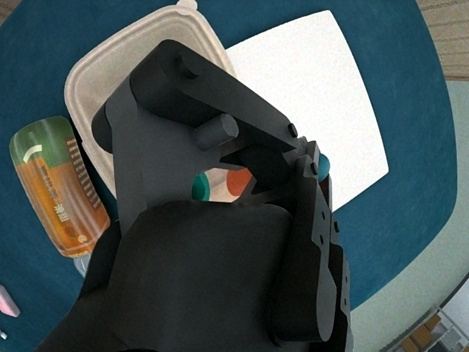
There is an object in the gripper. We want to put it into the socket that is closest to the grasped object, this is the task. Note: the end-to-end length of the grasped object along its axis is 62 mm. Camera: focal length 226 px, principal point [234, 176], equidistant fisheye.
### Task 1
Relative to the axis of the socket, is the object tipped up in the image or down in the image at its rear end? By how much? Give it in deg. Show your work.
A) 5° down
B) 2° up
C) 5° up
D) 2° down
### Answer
Leading end at [234, 181]
50 mm back along its center line: [310, 172]
If it were straight, that would be at [310, 165]
The difference has a component of 7.3 px down in the image
At about 1.8 px/mm, that's 7.3 / 1.8 = 4.1 mm
Its rear end leans asin(4.1 / 50) = 5° that way, so its leading end points up in the image
Answer: A
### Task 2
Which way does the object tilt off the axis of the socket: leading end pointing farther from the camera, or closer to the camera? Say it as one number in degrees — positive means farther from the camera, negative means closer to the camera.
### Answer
5
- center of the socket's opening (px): [196, 187]
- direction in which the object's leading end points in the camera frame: [-0.84, 0.11, 0.54]
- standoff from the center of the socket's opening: 31.0 mm
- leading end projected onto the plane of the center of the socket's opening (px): [196, 189]
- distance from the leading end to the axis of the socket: 1.7 mm
